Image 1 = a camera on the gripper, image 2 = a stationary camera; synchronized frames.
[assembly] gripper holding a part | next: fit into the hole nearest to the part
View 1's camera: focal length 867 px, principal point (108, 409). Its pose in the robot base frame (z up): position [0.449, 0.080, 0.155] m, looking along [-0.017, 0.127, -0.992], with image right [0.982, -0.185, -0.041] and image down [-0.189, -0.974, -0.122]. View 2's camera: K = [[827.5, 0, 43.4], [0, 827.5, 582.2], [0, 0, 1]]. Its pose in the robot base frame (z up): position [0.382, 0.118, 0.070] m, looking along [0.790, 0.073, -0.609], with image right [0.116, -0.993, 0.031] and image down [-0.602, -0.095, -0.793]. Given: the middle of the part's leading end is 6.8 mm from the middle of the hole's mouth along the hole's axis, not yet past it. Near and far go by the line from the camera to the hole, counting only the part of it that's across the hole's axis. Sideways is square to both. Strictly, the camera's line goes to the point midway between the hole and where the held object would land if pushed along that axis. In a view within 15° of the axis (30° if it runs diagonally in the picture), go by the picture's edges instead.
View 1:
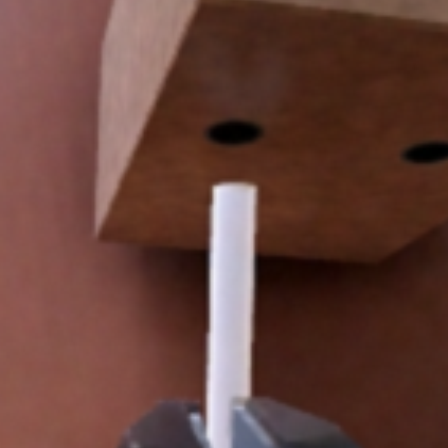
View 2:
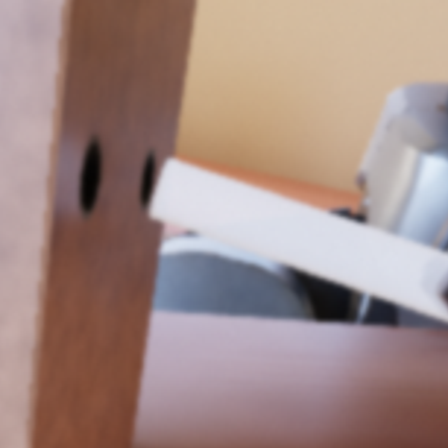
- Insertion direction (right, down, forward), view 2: [-0.94, -0.22, 0.25]
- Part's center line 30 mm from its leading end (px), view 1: (228, 433)
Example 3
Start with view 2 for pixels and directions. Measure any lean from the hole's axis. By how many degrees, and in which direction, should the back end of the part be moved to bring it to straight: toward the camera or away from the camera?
3°, toward the camera
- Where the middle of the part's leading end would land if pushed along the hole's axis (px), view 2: (91, 180)
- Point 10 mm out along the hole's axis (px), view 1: (232, 212)
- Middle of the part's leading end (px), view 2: (160, 187)
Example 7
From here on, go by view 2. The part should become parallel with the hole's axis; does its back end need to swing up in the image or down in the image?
Up
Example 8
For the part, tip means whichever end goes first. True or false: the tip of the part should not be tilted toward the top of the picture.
True
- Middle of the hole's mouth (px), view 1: (233, 133)
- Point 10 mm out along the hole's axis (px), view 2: (194, 189)
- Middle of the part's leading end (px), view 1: (234, 187)
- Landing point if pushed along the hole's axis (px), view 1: (235, 134)
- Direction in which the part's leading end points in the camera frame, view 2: [-0.92, -0.37, 0.11]
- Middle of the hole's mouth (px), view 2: (90, 178)
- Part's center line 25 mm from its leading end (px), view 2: (418, 277)
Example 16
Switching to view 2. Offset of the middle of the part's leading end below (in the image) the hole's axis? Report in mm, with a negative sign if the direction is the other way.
+0.1
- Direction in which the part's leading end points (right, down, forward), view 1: [0.01, -1.00, -0.09]
